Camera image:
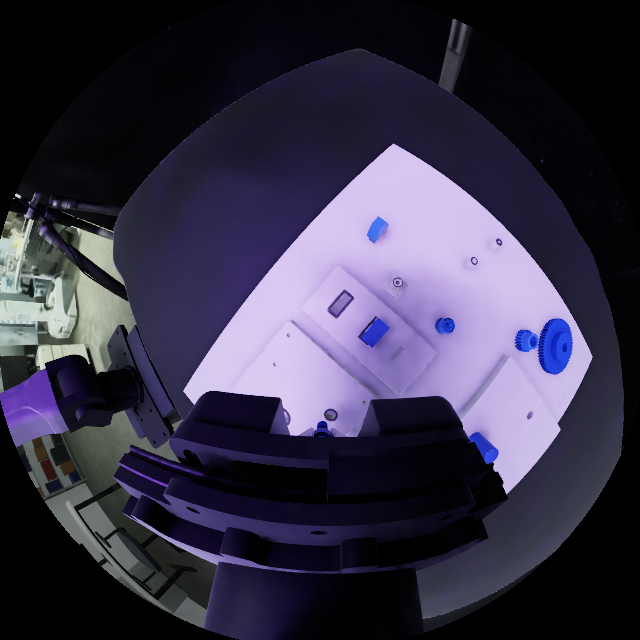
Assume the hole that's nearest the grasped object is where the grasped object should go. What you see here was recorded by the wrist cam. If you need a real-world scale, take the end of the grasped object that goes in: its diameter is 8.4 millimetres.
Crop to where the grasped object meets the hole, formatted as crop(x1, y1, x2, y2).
crop(270, 360, 370, 460)
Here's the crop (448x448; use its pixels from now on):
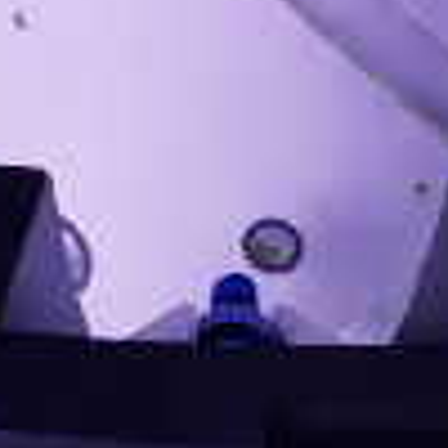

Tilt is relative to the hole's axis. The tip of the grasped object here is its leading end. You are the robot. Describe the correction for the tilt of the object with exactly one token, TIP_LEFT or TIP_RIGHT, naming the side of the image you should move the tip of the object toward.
TIP_RIGHT

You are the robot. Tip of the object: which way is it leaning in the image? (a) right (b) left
b

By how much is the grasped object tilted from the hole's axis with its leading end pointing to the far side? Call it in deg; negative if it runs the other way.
6

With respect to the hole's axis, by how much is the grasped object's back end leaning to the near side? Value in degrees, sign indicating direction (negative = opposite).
6

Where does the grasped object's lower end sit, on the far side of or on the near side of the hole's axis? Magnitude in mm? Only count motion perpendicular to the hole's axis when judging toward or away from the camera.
near side, 1 mm

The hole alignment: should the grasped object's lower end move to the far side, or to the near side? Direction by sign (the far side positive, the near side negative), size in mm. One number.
1
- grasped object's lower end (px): [234, 293]
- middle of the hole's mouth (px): [272, 246]
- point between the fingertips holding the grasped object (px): [229, 325]
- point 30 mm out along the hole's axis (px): [249, 309]
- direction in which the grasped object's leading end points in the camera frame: [0.02, 0.09, 1.00]
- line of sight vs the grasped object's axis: 22°
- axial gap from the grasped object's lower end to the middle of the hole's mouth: 29 mm
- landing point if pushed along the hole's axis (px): [257, 235]
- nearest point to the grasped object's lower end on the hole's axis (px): [251, 306]
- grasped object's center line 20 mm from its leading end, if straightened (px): [213, 344]
